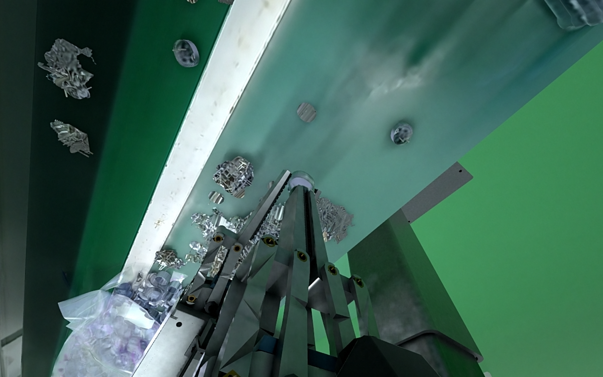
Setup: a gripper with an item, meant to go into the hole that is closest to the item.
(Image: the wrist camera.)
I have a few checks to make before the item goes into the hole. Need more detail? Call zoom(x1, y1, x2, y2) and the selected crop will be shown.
zoom(270, 150, 370, 250)
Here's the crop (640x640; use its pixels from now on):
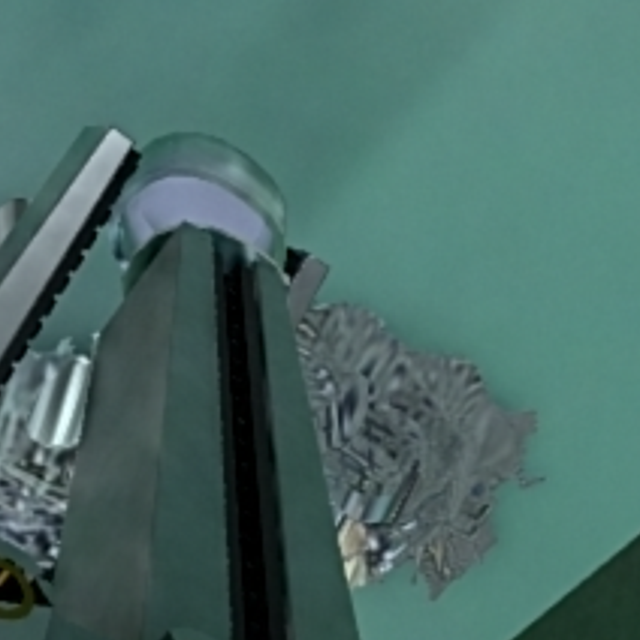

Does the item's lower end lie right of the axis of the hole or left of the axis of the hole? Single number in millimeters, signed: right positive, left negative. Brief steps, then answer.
Leading end at (206, 291), hole at (196, 244)
Gap along the axis ≈ 12.6 mm
Pushed straight in, it lands at (210, 245)
Its miss has a component of 14.1 px right
Scale that way ≈ 6.73 px/mm
Offset = 14.1 / 6.73 = 2.1 mm
=> 2.1

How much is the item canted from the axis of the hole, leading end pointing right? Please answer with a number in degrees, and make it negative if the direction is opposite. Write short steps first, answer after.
Leading end at (206, 291)
10 mm back along its center line: (207, 330)
If it were straight, that would be at (202, 331)
The difference has a component of 5.2 px right
At about 7.4 px/mm, that's 5.2 / 7.4 = 0.7 mm
Its rear end leans asin(0.7 / 10) = 4° that way, so its leading end points left
=> -4

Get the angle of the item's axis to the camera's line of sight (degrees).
32 deg

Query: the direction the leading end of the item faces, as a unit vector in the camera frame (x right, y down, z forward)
[-0.02, -0.50, 0.87]

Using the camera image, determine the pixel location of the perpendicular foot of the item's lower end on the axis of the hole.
(191, 290)
